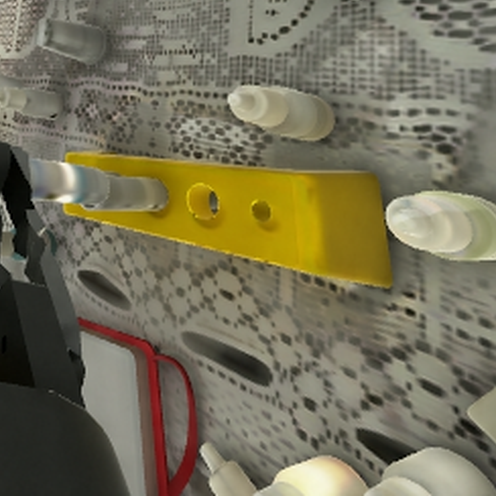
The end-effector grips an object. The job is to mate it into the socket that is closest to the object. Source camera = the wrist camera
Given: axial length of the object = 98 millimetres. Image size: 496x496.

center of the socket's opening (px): [202, 201]
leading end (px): [101, 186]
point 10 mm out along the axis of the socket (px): [189, 200]
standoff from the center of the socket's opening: 66.2 mm
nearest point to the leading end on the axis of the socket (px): [107, 194]
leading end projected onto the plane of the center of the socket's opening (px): [196, 195]
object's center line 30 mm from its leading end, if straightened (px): [49, 182]
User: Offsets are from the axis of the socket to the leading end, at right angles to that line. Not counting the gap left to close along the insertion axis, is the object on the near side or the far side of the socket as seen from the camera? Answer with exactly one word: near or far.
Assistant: far
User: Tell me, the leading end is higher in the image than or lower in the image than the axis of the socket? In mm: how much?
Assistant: higher, 2.8 mm
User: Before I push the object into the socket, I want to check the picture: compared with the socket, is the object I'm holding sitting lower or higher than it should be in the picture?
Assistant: higher
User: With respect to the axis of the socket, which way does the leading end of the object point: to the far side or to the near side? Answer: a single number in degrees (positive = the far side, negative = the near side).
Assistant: -9
